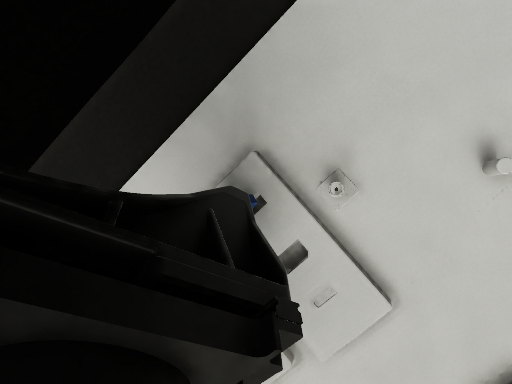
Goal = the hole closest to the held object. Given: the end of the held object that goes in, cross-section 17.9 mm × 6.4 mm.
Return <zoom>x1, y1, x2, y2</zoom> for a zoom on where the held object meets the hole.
<zoom>210, 140, 310, 240</zoom>
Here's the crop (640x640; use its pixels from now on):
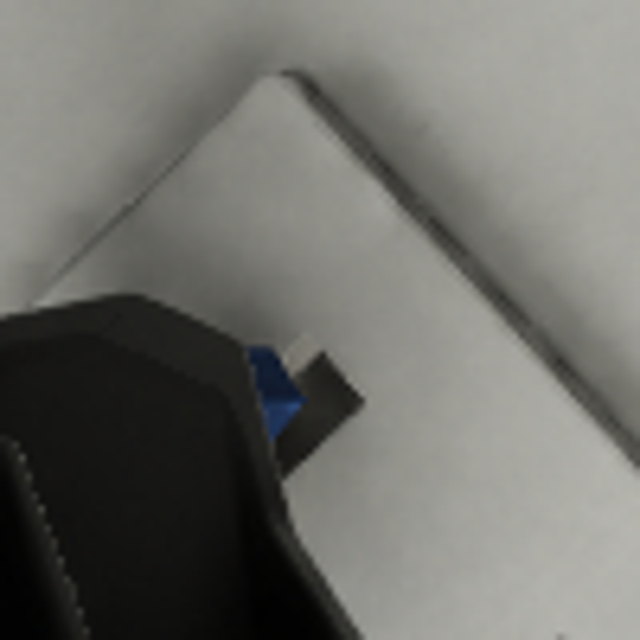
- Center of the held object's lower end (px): [237, 438]
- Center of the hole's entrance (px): [258, 441]
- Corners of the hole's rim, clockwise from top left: [153, 479], [307, 333], [366, 401], [210, 547]
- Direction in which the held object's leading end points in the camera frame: [0.70, 0.02, 0.71]
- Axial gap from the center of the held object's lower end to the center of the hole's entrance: 5.0 mm
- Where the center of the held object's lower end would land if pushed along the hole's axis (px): [254, 436]
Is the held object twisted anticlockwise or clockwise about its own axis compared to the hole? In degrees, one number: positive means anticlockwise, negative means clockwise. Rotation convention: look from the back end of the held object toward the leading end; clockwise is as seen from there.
0
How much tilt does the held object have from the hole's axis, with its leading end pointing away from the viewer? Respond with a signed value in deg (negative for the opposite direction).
-28
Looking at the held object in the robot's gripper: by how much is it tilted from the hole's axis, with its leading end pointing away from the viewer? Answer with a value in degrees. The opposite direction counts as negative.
-28
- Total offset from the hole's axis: 0.6 mm
